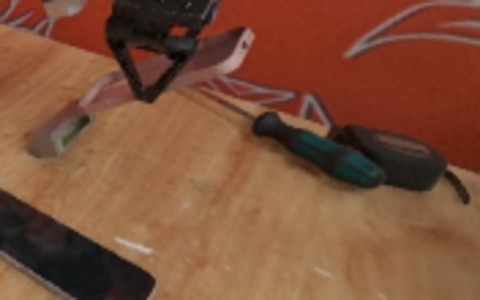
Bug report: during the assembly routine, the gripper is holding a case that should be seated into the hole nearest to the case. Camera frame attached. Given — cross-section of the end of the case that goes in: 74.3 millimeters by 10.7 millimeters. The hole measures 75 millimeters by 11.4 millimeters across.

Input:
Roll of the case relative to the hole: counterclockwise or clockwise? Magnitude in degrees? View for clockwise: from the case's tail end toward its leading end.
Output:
Counterclockwise, 10°
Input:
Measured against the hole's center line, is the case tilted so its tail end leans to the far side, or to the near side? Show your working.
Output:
If it were straight, the case would be seen about 67° from end-on
It's seen about 56° from end-on
Its tail end leans 67 - 56 = 11° to the near side, so its leading end points to the far side
So: Near side
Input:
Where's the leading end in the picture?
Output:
(88, 96)
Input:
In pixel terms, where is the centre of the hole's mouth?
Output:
(76, 129)
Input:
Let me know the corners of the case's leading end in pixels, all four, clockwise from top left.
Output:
(96, 78), (102, 86), (80, 114), (74, 106)
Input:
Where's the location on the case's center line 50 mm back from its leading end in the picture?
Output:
(132, 82)
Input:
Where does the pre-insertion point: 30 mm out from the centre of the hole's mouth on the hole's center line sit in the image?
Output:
(105, 128)
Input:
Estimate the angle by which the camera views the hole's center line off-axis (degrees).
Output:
65°
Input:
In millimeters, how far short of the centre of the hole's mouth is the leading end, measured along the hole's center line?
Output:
Unclear from this far: roughly 0 to 48 mm. A closer look would settle it.
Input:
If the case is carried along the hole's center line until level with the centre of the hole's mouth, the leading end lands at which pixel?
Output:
(76, 97)
